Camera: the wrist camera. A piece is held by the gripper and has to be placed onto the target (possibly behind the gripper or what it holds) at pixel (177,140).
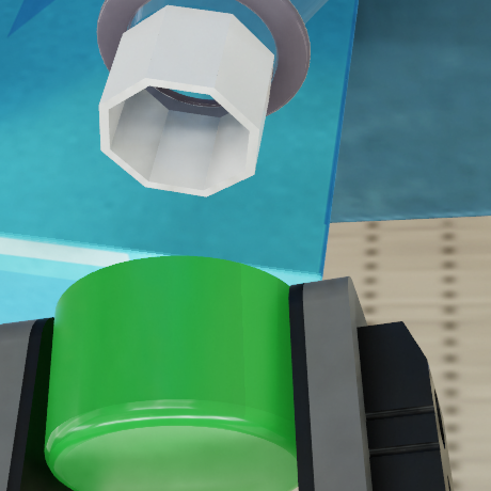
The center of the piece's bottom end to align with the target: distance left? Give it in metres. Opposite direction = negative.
0.0061

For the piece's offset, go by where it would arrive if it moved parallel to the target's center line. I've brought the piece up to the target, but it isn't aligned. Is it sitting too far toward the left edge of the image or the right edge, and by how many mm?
The right edge, 6.1 mm

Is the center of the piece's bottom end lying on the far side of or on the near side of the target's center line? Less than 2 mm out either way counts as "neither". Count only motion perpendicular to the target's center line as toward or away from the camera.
Near side

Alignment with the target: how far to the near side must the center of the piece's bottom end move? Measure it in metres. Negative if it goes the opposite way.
-0.0066

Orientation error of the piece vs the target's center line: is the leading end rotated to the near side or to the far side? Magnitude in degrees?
4° to the near side

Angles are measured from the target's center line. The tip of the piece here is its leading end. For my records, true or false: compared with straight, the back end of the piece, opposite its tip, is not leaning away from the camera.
False

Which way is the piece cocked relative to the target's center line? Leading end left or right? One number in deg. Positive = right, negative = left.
-11

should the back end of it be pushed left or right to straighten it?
left

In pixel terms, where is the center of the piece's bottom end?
(180,321)

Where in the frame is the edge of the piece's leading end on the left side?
(54,312)

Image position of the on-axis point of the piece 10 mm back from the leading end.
(180,397)

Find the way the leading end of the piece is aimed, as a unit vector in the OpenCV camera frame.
[0.03, -0.82, 0.57]

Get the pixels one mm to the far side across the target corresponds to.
4.6

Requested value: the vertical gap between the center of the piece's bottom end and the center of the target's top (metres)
0.0347

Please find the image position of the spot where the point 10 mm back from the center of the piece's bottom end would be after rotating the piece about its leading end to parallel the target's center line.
(164,392)

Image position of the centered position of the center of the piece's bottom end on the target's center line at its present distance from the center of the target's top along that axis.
(125,336)

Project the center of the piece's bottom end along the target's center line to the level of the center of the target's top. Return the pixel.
(226,120)

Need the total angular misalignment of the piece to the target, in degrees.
12

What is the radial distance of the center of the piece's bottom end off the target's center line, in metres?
0.0090
